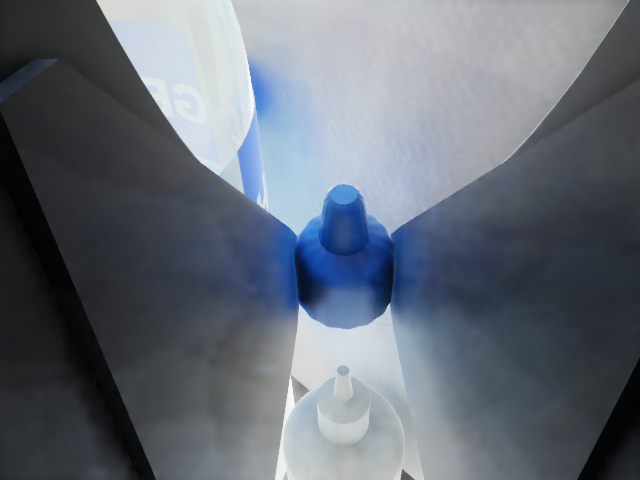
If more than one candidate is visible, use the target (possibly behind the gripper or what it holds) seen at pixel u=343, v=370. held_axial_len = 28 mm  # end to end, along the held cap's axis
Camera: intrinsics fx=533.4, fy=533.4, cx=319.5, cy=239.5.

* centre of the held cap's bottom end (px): (344, 285)
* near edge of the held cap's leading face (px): (344, 329)
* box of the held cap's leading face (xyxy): [295, 245, 393, 329]
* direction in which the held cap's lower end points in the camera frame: [0.04, 0.60, 0.80]

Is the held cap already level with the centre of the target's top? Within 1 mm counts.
no
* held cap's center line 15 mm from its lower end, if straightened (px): (344, 232)
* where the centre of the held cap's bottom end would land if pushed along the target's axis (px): (344, 369)

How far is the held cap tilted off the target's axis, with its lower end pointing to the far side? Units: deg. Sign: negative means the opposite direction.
9

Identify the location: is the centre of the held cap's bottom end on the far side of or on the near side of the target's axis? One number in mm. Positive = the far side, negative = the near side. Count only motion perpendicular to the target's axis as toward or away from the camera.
0
